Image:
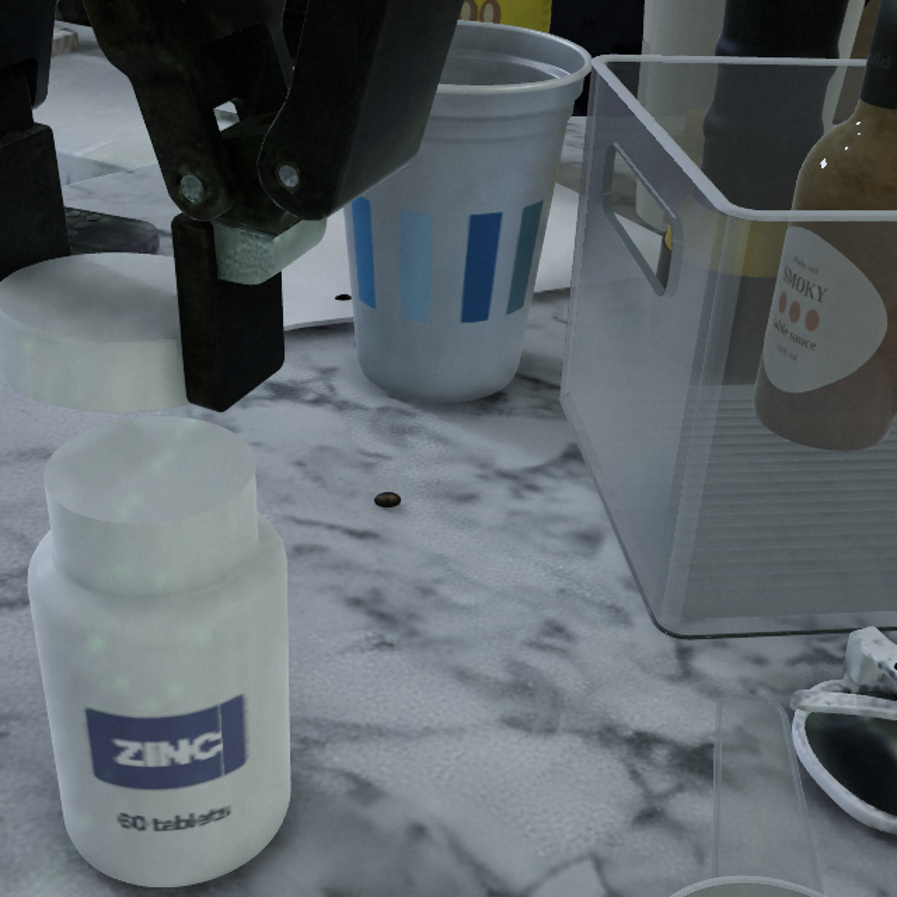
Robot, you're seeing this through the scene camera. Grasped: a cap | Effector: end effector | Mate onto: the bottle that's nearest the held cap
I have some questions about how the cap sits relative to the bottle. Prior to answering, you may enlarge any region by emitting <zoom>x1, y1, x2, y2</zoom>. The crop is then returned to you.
<zoom>60, 210, 440, 590</zoom>
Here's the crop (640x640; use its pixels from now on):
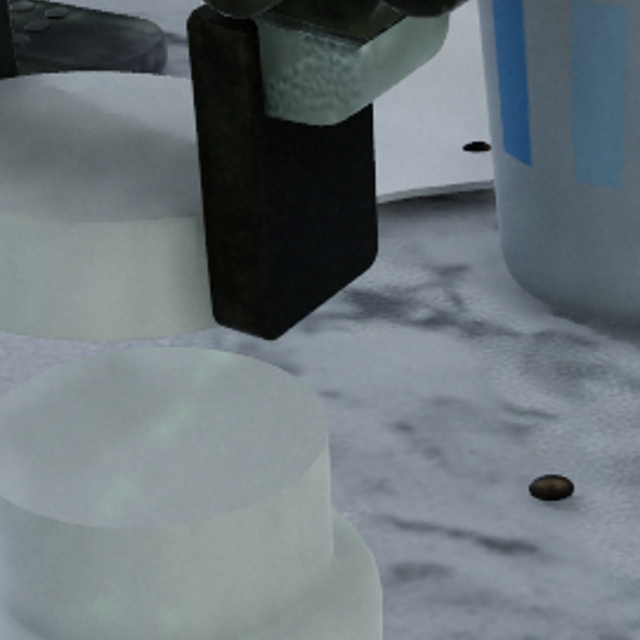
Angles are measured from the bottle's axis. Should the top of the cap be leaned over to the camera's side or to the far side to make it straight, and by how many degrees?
To the camera's side, 2 degrees.
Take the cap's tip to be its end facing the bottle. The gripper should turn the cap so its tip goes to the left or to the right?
So the tip goes to the right.
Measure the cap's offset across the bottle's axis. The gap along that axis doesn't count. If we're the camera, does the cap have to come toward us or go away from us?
toward us
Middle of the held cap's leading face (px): (107, 250)
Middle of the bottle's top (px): (153, 430)
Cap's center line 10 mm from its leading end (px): (105, 169)
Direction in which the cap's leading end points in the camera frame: [-0.09, 0.88, 0.46]
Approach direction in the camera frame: [-0.05, 0.86, 0.51]
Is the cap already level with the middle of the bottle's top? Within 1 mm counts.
No
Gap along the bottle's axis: 20.3 mm
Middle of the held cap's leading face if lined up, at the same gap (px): (139, 276)
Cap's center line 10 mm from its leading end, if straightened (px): (100, 171)
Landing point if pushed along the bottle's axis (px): (122, 402)
